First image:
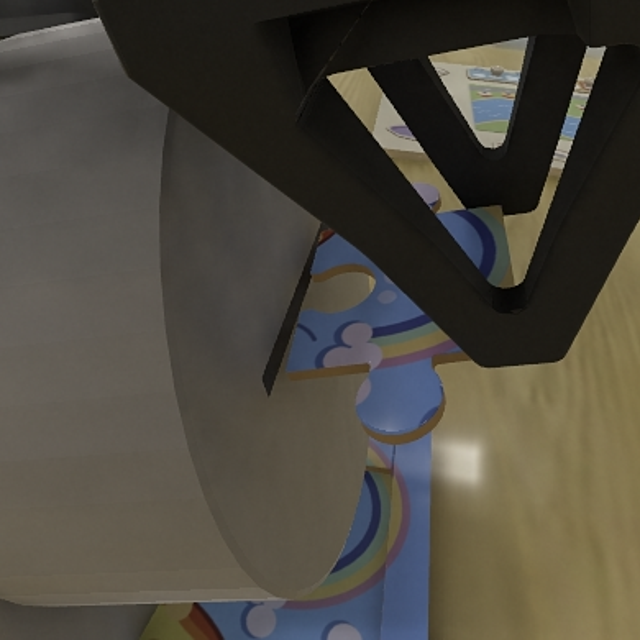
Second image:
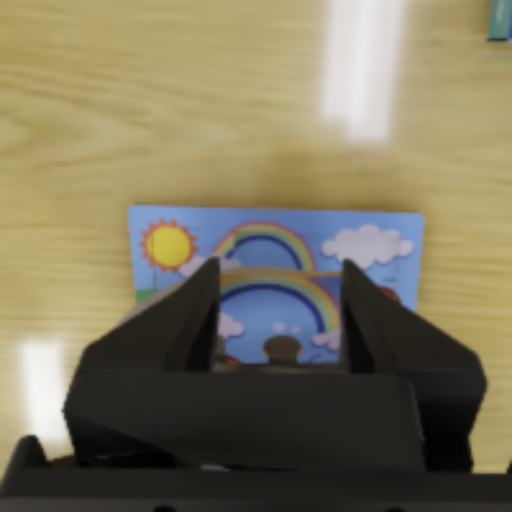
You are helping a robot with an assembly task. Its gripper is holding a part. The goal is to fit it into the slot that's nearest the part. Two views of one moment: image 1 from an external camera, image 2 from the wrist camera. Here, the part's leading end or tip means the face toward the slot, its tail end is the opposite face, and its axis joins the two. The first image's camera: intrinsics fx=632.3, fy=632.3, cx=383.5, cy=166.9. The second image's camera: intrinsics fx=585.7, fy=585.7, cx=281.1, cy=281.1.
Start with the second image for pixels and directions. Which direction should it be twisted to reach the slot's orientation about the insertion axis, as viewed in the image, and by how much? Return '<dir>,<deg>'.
clockwise,6

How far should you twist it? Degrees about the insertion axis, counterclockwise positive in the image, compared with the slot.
-6

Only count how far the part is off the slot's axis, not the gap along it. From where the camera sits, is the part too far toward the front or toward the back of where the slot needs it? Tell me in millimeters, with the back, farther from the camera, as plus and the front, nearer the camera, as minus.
-2.6 mm

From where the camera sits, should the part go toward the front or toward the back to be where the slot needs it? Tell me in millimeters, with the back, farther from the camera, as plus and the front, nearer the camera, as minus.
+2.6 mm

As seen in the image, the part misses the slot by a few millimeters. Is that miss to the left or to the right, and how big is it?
To the right, 11.9 mm

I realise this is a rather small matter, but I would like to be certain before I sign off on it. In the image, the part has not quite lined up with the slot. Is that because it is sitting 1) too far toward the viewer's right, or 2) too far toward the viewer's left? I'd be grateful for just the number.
1
